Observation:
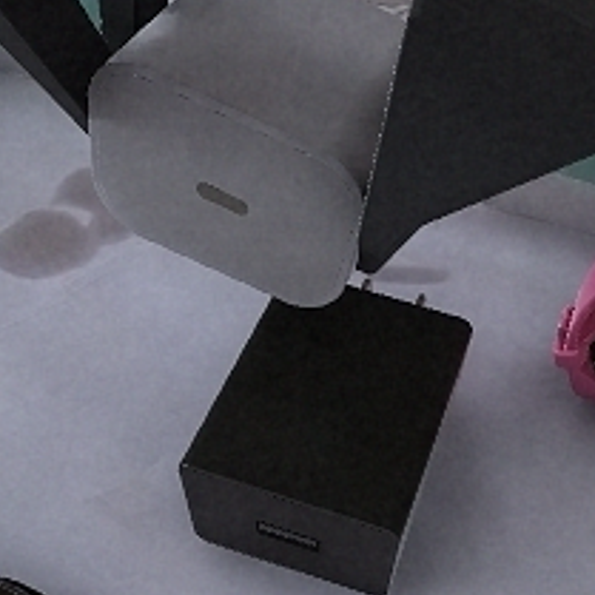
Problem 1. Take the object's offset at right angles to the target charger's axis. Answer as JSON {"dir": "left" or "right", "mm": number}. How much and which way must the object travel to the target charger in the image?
{"dir": "right", "mm": 13.3}
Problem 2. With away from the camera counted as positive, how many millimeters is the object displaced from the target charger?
28.3 mm
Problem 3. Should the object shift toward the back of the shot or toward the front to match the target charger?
Toward the front
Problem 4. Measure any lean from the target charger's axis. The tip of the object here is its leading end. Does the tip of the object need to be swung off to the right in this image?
Yes.
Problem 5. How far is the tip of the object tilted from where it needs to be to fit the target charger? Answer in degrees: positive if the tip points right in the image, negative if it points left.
-11°
